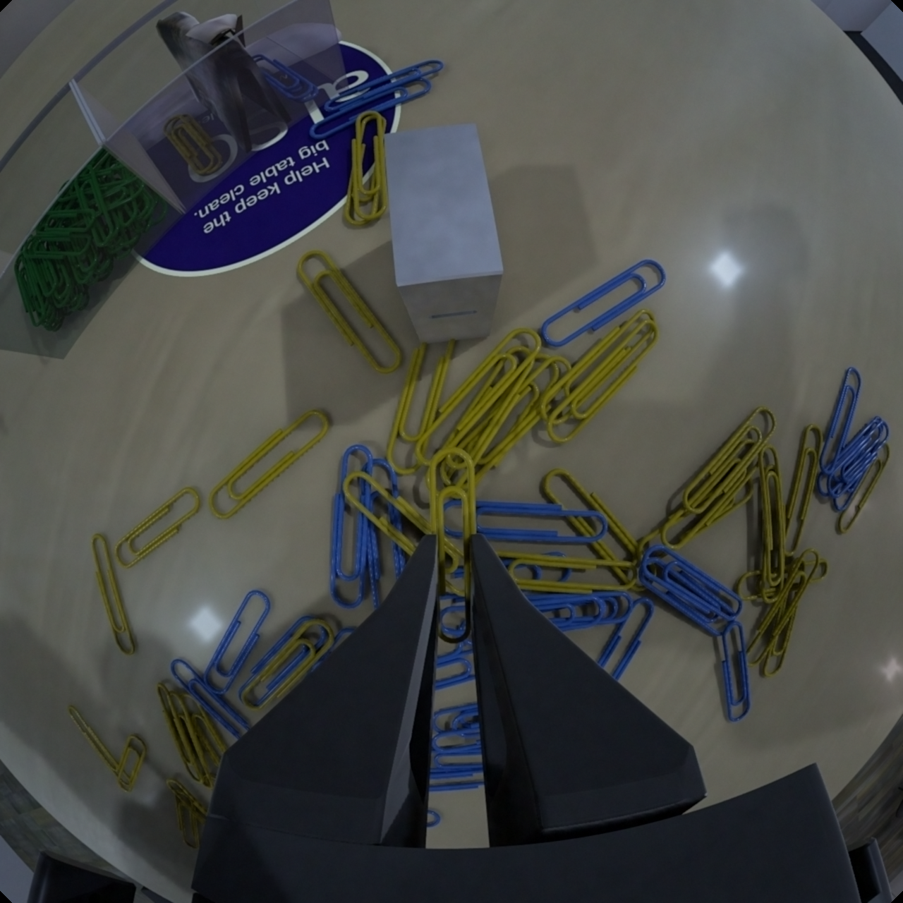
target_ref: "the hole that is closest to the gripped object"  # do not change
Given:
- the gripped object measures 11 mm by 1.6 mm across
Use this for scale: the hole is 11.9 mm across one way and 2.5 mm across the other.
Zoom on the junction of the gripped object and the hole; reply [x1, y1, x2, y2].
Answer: [200, 250, 580, 630]
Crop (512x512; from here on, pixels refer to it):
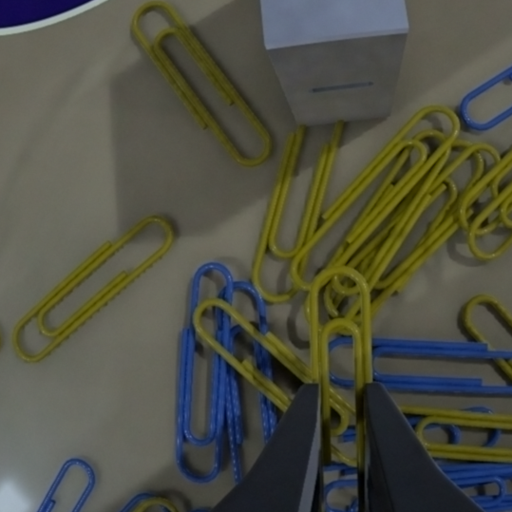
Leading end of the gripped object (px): (338, 265)
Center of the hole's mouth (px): (340, 87)
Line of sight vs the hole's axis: 72°
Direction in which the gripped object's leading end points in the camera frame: [-0.03, -1.00, 0.01]
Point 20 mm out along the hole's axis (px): (354, 196)
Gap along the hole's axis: 31.5 mm
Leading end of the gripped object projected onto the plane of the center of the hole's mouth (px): (318, 96)
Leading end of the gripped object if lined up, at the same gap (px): (362, 262)
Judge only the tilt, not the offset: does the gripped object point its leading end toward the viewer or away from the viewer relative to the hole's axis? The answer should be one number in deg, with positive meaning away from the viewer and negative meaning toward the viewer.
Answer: 1
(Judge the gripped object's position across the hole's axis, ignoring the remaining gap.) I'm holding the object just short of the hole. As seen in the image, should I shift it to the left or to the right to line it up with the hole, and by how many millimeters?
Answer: To the right, 4.3 mm
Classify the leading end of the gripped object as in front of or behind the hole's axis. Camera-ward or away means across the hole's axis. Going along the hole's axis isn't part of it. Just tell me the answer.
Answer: Behind
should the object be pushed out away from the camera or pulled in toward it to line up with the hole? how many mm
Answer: pulled in toward the camera, 3.9 mm
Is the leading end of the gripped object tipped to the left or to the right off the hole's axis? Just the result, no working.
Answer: Right
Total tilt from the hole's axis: 5°
